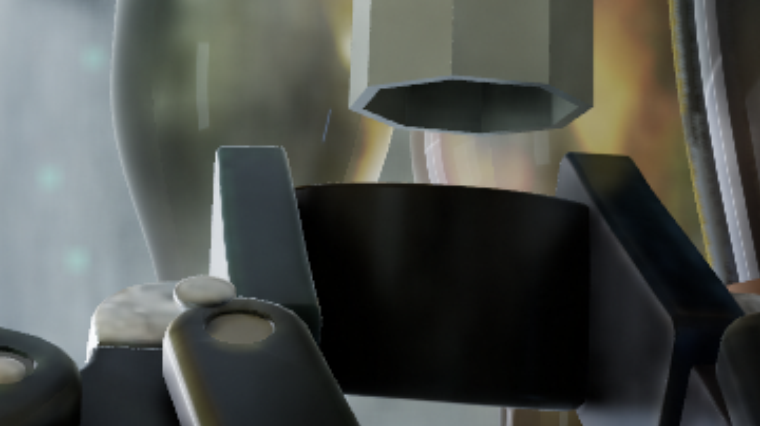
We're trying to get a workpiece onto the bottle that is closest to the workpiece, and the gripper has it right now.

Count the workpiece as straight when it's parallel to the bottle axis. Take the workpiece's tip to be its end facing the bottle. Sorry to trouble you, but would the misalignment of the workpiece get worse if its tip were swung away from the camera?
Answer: No
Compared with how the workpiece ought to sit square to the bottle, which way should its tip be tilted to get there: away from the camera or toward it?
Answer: Away from the camera
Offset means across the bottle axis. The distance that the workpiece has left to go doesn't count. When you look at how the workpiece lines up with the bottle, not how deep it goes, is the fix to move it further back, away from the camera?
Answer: Yes
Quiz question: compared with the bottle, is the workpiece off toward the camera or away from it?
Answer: Toward it
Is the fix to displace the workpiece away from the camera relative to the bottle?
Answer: Yes
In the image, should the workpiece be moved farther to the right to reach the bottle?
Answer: Yes
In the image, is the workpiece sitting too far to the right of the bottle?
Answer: No
